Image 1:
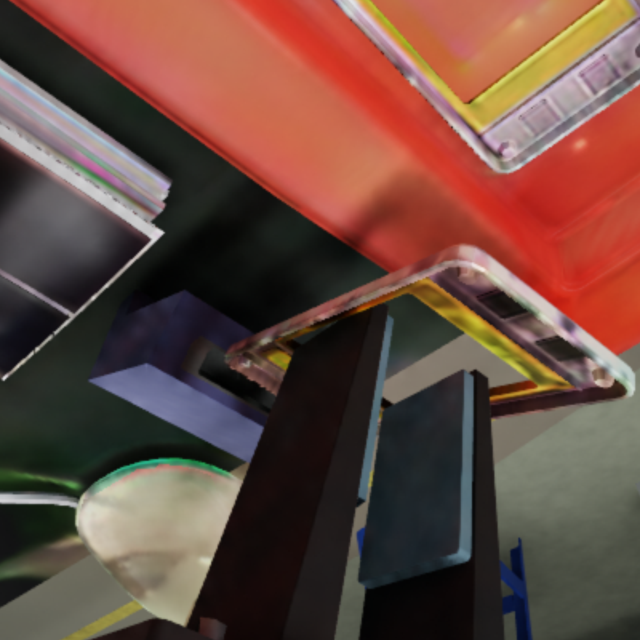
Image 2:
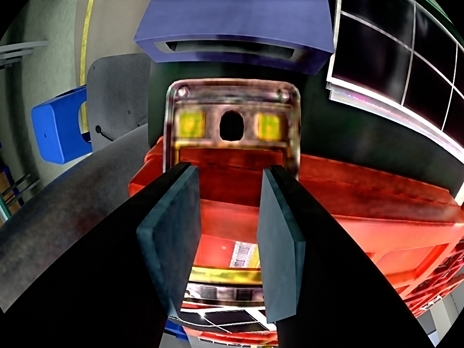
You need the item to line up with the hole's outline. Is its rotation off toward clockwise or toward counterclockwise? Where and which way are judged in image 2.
It's off toward clockwise.
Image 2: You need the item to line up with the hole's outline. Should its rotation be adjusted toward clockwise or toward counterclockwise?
It should be adjusted toward counterclockwise.
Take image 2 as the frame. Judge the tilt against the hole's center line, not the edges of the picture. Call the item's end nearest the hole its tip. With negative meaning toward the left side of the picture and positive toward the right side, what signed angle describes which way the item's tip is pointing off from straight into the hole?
-6°
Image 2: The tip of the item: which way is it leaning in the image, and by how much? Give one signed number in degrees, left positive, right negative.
6°
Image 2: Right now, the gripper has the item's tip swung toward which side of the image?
Left
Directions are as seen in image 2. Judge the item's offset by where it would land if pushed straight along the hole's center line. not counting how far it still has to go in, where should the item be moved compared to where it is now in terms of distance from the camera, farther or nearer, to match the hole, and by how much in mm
farther, 3.2 mm
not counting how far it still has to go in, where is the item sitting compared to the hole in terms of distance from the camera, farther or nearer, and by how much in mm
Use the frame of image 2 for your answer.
nearer, 3.2 mm
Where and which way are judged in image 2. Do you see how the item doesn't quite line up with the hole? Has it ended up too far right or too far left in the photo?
It's ended up too far right.
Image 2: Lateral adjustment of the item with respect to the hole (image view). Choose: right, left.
Left
